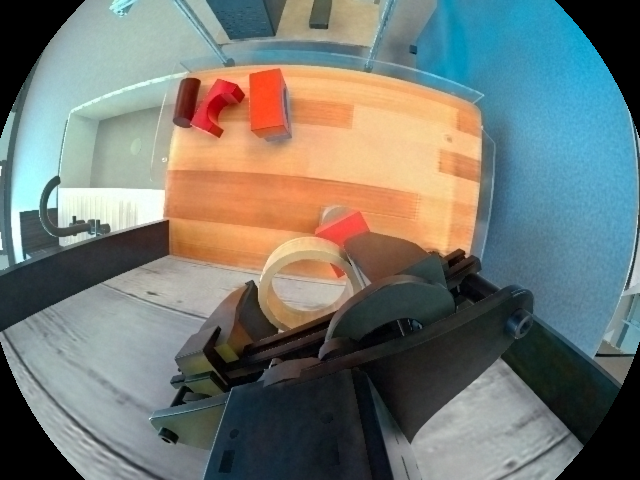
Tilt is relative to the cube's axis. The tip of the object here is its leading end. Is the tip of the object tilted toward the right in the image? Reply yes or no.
no
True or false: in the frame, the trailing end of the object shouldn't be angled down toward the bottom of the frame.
True
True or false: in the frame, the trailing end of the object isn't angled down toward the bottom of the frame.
False
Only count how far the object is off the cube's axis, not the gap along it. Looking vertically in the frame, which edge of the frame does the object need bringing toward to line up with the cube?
The top edge
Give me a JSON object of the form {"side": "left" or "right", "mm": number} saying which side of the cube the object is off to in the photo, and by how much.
{"side": "left", "mm": 21}
